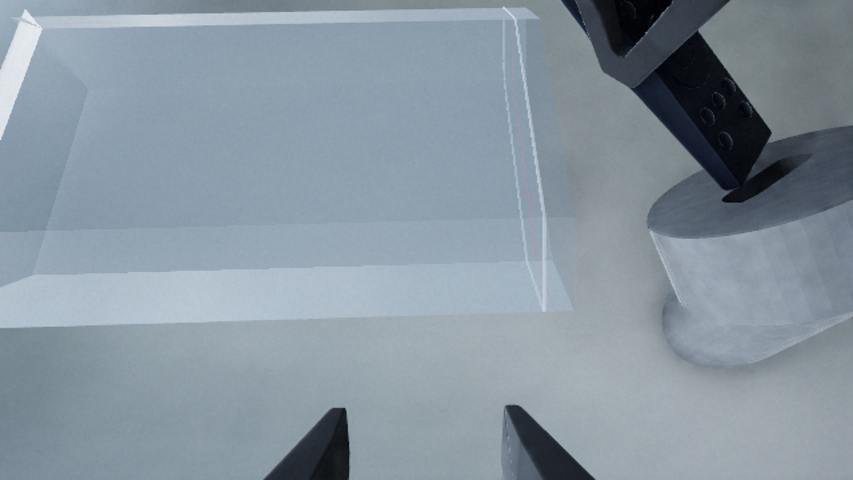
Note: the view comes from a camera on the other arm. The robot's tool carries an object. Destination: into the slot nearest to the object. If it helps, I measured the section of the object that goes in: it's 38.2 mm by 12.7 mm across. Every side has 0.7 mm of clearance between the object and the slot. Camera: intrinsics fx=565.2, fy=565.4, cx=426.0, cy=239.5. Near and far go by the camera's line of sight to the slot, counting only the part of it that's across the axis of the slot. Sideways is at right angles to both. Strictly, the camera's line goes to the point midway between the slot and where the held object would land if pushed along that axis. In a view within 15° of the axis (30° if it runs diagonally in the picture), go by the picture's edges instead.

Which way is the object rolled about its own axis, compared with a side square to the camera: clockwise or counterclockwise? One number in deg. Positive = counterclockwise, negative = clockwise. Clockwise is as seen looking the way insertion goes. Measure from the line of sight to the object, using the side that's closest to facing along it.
-30.2
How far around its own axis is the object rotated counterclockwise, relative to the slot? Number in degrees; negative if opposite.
18.3
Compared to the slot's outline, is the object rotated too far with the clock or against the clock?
against
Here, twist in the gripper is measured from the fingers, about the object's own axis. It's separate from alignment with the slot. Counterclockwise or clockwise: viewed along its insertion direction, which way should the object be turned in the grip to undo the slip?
It should be turned clockwise in the grip.
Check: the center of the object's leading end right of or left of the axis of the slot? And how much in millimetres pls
4.0 mm left
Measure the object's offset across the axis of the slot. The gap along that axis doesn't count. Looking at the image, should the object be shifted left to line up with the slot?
No
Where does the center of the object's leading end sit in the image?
(747, 163)
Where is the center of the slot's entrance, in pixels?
(766, 178)
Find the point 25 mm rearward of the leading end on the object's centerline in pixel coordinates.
(708, 112)
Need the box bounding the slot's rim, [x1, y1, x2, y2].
[722, 153, 811, 202]
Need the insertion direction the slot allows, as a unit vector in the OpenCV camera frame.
[0.45, 0.87, 0.20]
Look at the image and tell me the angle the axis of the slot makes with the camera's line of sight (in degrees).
71.2
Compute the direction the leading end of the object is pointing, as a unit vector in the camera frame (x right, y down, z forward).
[0.65, 0.75, 0.11]
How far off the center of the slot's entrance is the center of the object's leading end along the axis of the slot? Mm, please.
8.0 mm
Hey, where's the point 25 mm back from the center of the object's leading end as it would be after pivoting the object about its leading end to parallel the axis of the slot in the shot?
(725, 102)
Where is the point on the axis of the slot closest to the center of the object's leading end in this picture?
(759, 159)
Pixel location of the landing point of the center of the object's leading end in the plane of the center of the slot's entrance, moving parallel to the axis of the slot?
(754, 182)
